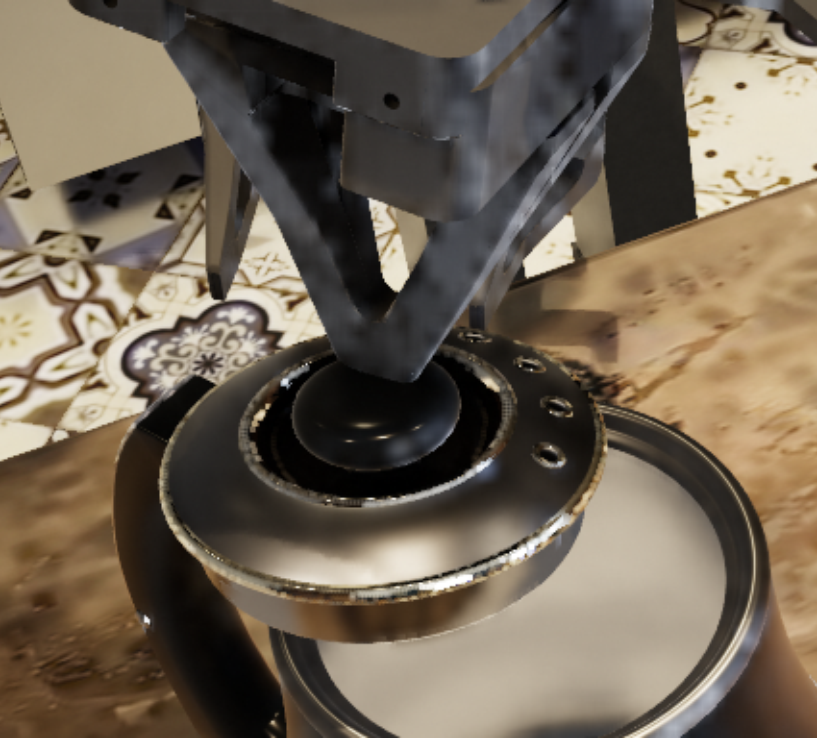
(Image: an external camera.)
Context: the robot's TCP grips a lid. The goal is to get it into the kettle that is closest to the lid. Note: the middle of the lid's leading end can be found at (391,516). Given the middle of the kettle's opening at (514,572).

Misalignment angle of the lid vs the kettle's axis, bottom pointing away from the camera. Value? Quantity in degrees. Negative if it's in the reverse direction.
-9

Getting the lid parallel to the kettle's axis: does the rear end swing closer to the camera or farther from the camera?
closer

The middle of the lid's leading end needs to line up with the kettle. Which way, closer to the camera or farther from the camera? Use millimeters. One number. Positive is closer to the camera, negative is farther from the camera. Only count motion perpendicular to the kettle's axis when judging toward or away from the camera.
9

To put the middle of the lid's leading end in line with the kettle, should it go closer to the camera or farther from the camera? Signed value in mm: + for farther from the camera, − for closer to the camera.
-9

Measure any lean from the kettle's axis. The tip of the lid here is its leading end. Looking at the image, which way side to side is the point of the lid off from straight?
Left

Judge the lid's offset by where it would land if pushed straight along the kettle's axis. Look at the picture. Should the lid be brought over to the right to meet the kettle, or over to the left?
right

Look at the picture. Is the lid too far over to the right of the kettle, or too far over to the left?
left
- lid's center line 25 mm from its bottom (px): (375,404)
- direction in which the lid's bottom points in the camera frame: [0.09, 0.82, 0.57]
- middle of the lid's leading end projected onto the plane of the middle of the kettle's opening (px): (402,560)
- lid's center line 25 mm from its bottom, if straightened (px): (367,420)
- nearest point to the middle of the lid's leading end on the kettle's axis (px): (505,528)
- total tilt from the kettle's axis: 10 degrees
